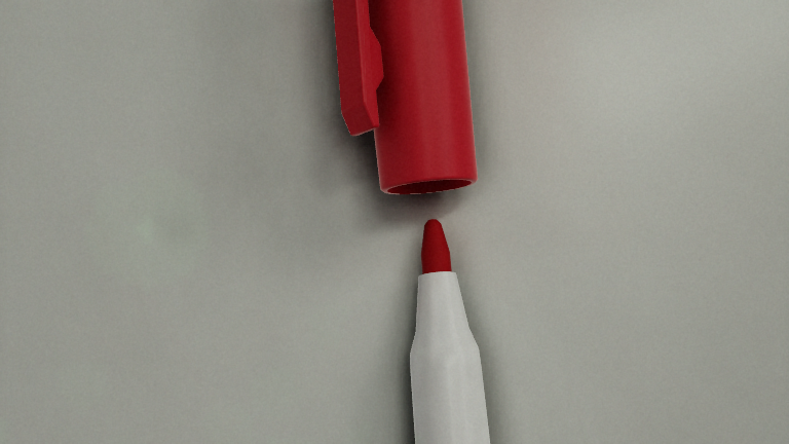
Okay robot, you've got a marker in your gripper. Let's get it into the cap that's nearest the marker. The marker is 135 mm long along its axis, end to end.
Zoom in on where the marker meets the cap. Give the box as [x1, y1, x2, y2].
[290, 70, 660, 440]
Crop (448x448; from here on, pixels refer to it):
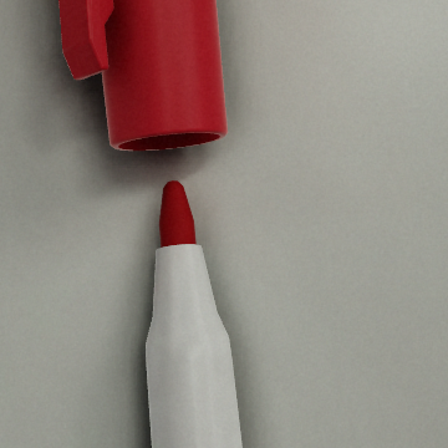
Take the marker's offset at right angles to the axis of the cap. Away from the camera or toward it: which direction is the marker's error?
Away from the camera.
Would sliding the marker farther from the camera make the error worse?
Yes
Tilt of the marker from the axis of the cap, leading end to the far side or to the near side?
far side
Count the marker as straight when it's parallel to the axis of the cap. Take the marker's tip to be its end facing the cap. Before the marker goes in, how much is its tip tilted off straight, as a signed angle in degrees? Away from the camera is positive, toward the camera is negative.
+7°
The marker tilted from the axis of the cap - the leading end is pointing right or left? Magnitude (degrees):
right, 1 degree
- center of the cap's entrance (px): (169, 141)
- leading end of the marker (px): (172, 180)
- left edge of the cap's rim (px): (118, 146)
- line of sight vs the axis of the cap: 82 degrees
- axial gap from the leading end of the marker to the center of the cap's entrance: 3.0 mm
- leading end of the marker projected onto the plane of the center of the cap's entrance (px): (169, 149)
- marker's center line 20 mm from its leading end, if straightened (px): (194, 389)
